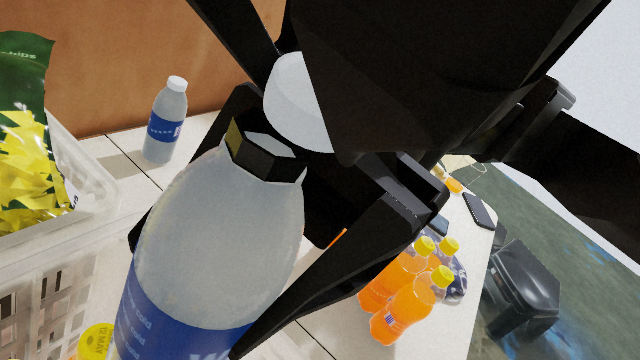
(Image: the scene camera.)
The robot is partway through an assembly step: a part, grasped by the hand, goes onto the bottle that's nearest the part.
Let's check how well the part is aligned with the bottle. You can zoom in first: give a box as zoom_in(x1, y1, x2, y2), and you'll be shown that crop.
zoom_in(200, 30, 400, 230)
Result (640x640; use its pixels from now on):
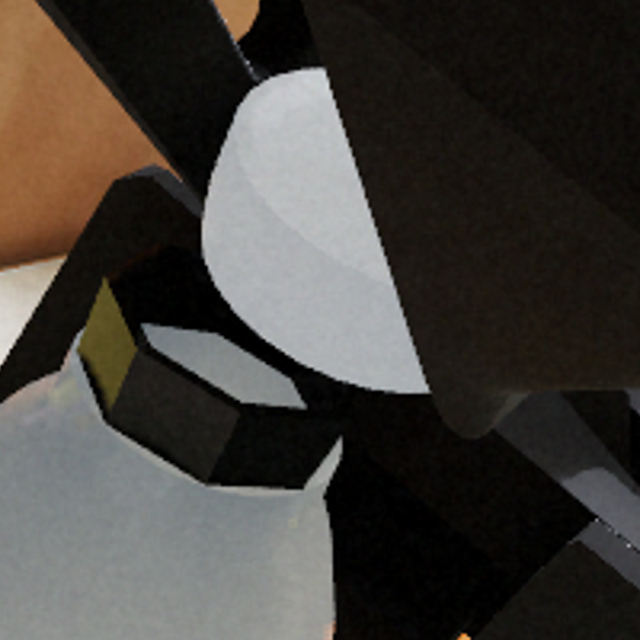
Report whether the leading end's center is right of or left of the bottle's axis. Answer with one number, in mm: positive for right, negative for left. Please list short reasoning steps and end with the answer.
Leading end at (360, 271), bottle at (246, 328)
Gap along the axis ≈ 6.2 mm
Pushed straight on, it lands at (331, 325)
Its miss has a component of 73.5 px right
Scale that way ≈ 11.14 px/mm
Offset = 73.5 / 11.14 = 6.6 mm
=> 6.6
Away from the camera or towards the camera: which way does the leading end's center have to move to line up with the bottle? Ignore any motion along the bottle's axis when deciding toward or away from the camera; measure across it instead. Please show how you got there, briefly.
Leading end at (360, 271), bottle at (246, 328)
Gap along the axis ≈ 6.2 mm
Pushed straight on, it lands at (331, 325)
Its miss has a component of 43.3 px away from the camera
Scale that way ≈ 5.31 px/mm
Offset = 43.3 / 5.31 = 8.2 mm
=> towards
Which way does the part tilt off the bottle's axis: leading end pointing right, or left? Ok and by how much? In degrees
right, 4°
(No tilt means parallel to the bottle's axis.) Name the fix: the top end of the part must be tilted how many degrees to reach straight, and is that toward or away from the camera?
12 degrees away from the camera
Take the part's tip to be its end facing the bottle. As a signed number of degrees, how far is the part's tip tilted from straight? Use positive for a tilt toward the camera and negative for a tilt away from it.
-12°
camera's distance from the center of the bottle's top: 10.4 cm
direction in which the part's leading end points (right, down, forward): [-0.35, 0.61, 0.71]
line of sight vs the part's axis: 53°
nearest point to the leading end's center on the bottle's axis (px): (275, 271)
